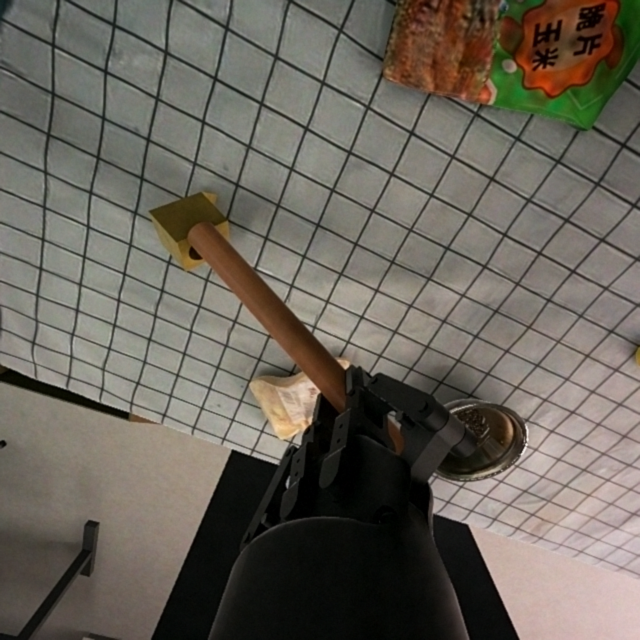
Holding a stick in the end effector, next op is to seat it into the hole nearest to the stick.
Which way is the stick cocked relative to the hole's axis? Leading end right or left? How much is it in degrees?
0°
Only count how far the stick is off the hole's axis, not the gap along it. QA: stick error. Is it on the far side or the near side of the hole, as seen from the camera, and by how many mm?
Near side, 17.9 mm
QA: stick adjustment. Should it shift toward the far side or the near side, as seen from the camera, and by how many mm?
Far side, 17.9 mm
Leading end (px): [201, 233]
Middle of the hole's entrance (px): [202, 248]
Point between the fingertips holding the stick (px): [343, 391]
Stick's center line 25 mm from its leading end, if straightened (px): [218, 252]
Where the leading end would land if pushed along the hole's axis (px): [201, 233]
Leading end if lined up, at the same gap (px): [202, 248]
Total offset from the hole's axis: 19.7 mm
